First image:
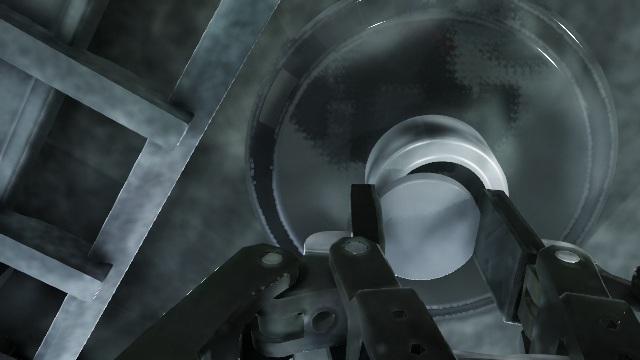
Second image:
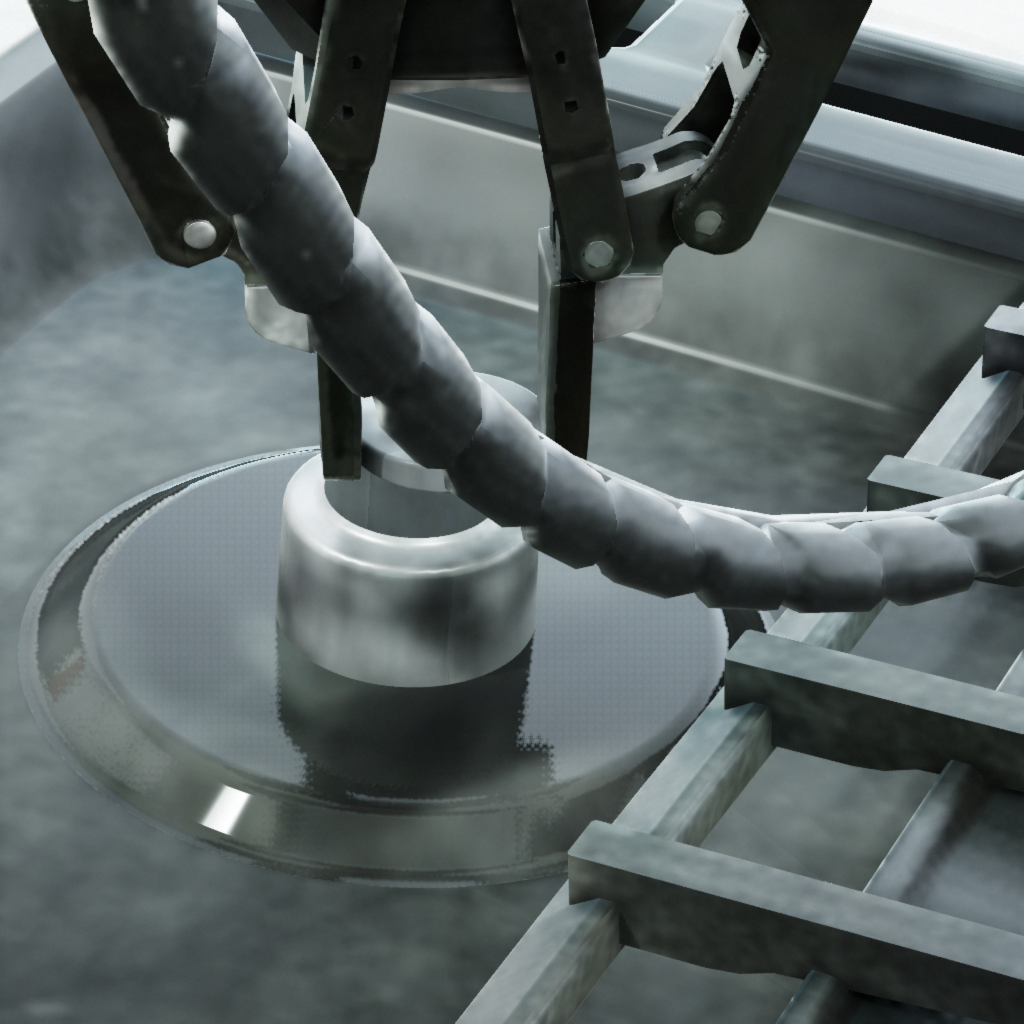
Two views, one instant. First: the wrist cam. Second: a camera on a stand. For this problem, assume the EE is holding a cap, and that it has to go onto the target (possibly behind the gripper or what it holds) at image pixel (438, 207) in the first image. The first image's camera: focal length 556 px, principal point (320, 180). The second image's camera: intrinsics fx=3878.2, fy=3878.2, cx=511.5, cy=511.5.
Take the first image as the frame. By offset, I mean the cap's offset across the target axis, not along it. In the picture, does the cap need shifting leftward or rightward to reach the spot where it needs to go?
It needs shifting rightward.

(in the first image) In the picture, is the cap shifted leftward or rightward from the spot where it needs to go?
It's shifted leftward.

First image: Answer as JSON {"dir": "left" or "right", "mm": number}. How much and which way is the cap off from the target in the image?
{"dir": "left", "mm": 6.6}

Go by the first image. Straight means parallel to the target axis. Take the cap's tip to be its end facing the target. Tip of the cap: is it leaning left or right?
Left.

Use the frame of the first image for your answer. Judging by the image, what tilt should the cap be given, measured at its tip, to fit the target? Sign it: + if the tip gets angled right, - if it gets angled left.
2°

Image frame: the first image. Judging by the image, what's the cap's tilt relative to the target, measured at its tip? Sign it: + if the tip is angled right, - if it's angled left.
-2°

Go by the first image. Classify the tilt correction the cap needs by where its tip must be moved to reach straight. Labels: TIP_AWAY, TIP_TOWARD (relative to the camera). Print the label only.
TIP_AWAY
